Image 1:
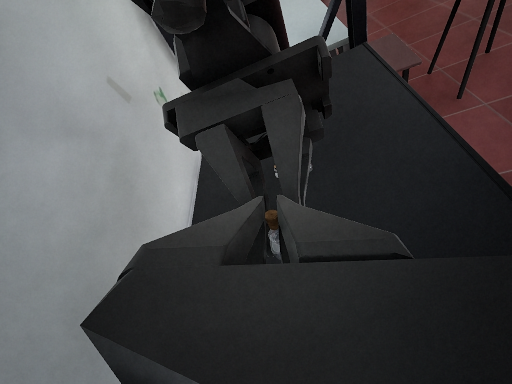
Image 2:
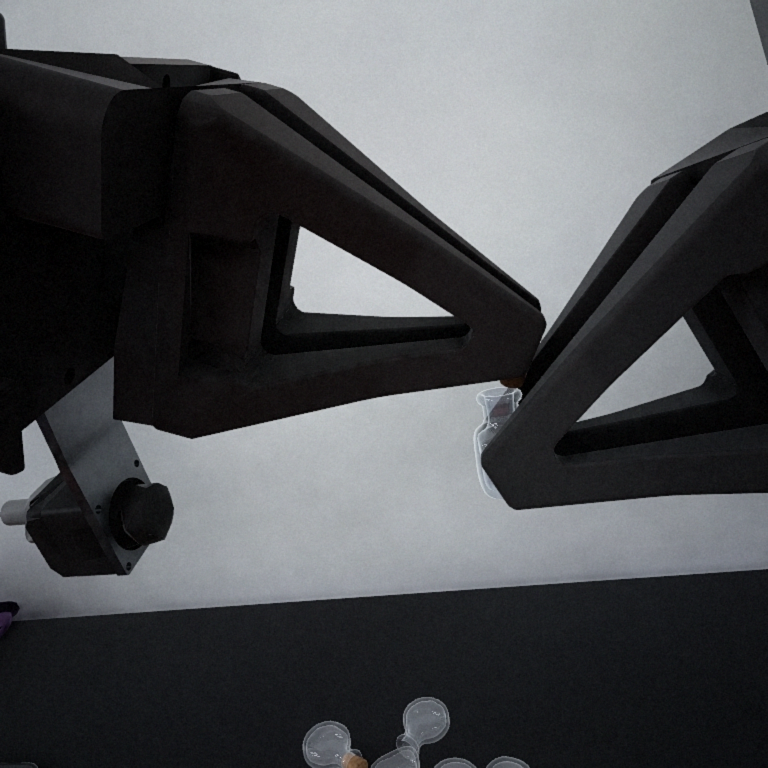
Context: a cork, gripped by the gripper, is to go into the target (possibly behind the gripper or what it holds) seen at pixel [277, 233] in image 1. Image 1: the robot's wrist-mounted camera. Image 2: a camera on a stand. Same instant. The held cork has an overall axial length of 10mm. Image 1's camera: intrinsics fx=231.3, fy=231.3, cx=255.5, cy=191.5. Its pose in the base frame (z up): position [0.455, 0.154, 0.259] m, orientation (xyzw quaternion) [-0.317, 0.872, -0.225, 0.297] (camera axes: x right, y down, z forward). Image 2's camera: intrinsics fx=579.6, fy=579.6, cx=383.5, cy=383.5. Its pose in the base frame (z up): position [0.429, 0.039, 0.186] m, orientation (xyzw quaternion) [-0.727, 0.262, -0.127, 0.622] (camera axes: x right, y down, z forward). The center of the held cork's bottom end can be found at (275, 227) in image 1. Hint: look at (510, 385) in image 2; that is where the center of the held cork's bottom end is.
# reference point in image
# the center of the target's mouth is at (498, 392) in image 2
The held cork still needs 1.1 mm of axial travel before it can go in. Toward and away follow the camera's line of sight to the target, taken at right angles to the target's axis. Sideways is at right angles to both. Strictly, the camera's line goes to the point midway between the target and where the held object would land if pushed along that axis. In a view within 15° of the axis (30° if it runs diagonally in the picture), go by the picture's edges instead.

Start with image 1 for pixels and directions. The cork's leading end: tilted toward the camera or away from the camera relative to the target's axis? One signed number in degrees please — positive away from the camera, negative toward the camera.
-10
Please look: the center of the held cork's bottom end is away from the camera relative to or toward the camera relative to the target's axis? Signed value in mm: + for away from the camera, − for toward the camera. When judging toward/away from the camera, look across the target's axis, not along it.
+3
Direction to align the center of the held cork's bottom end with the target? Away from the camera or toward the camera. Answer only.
toward
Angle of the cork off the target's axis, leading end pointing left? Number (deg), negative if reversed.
+11
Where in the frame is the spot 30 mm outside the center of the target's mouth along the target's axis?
(255, 201)
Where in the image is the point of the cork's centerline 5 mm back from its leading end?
(273, 220)
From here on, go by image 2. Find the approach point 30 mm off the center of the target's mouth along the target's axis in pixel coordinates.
(484, 261)
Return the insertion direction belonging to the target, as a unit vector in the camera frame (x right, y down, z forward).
[0.14, 0.97, 0.19]
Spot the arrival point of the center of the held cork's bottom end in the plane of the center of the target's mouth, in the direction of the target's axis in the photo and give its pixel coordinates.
(511, 390)
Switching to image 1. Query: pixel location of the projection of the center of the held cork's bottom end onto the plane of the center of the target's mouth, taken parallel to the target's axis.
(275, 228)
